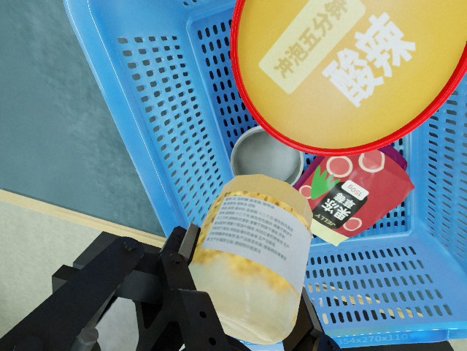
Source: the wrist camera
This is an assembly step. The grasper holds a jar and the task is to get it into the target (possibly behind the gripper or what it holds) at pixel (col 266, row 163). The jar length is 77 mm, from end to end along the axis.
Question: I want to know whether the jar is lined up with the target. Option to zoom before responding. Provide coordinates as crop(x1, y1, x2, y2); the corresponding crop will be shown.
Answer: crop(110, 71, 390, 351)
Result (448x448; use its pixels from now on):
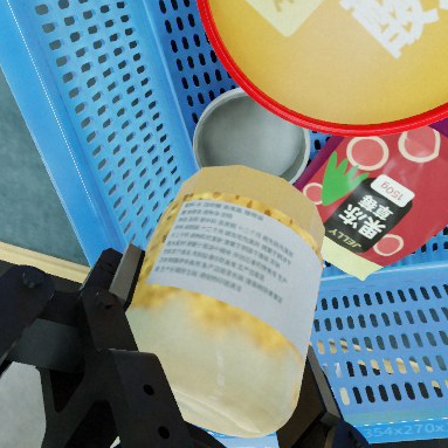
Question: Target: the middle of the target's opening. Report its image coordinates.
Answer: (250, 148)
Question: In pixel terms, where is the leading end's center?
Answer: (248, 216)
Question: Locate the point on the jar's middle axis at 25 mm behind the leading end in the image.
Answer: (231, 266)
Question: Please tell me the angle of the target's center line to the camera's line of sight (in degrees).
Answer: 22
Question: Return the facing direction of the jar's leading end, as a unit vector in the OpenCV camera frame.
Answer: [0.34, -0.71, 0.61]
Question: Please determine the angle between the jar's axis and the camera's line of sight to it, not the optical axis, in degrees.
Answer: 56
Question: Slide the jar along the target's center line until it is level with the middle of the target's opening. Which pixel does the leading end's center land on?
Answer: (251, 148)
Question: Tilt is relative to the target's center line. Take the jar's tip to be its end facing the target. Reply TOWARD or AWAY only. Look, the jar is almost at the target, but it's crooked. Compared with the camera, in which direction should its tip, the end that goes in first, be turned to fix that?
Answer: AWAY
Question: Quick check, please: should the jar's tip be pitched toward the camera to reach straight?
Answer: No
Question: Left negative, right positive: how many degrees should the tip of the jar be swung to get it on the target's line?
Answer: -14°
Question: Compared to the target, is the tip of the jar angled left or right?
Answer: Right.
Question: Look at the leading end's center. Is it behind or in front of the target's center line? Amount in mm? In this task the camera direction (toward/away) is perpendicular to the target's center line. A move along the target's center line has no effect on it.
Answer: 0 mm
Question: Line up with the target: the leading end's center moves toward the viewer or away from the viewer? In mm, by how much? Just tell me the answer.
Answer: 0 mm
